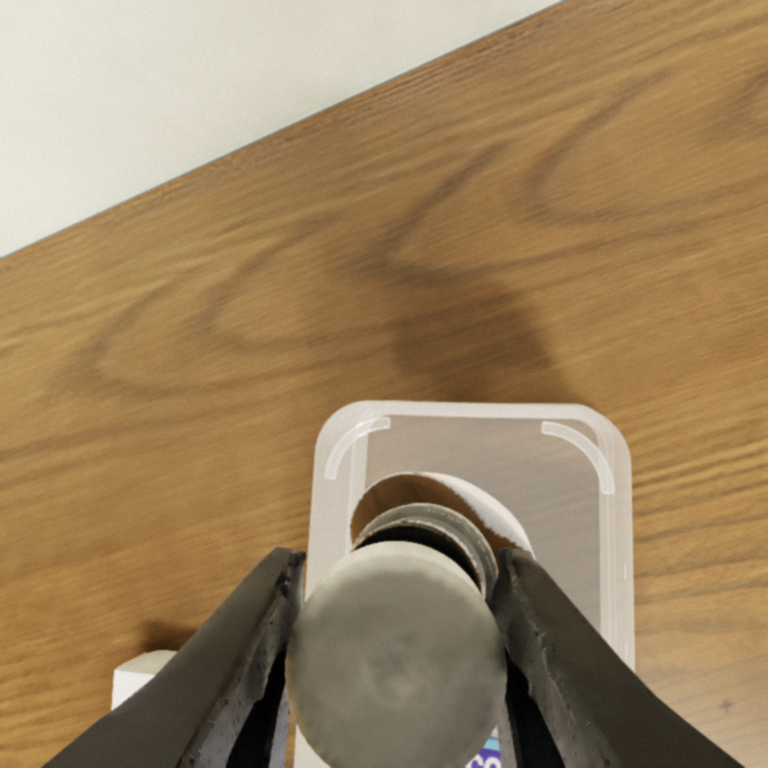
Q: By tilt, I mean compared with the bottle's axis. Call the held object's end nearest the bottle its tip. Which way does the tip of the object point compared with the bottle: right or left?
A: Left
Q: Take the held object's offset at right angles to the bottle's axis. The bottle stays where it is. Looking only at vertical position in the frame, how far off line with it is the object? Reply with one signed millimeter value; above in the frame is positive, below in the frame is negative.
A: -5.1 mm
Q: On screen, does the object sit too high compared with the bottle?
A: No
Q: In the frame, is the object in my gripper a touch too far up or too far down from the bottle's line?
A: down
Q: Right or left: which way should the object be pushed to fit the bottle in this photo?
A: It should be pushed to the right.
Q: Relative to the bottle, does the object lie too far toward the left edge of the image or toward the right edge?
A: It lies too far toward the left edge.
